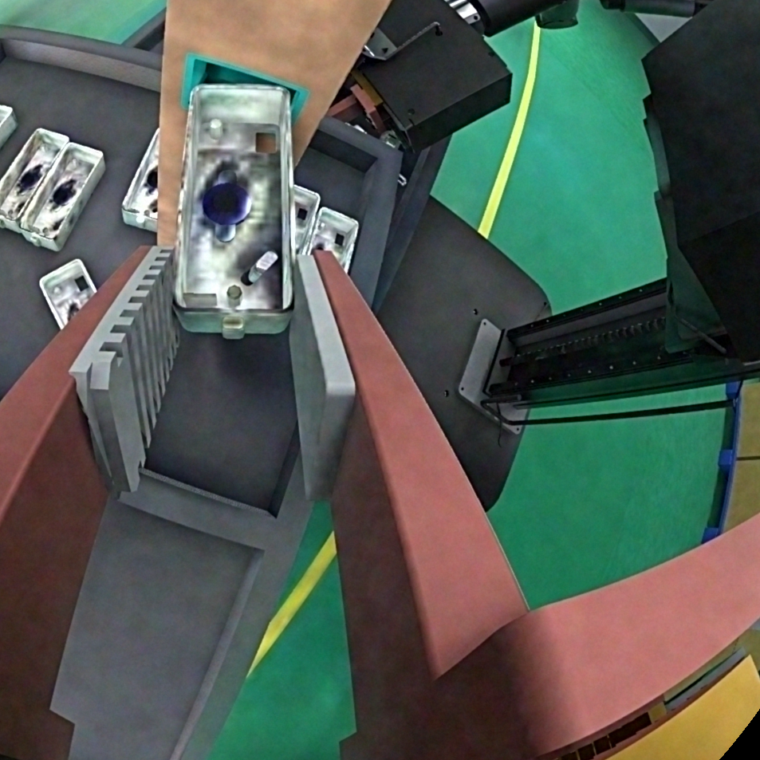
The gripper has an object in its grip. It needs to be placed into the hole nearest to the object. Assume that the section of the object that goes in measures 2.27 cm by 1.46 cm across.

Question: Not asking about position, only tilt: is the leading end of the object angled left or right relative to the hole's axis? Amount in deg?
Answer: left, 14°
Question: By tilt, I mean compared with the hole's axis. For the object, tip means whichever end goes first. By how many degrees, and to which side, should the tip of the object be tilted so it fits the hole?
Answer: 14° to the right
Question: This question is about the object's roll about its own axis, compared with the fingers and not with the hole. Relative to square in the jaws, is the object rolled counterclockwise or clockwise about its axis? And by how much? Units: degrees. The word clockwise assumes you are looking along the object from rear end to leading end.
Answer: clockwise, 1°
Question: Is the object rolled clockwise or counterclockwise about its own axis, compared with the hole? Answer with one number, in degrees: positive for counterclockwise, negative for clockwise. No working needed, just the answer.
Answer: +10
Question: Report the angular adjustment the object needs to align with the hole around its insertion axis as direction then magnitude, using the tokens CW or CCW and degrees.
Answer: CW 10
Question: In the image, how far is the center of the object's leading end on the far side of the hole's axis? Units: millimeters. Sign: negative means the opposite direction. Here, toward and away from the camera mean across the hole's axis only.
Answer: -1
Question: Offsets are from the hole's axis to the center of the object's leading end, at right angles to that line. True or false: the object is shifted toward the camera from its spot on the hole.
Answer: True
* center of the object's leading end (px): (240, 100)
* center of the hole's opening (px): (240, 98)
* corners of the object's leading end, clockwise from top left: (198, 80), (283, 82), (278, 120), (202, 118)
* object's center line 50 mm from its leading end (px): (234, 287)
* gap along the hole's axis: 1 mm
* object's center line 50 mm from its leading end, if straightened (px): (173, 278)
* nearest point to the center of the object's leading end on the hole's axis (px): (239, 101)
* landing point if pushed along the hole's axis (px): (242, 97)
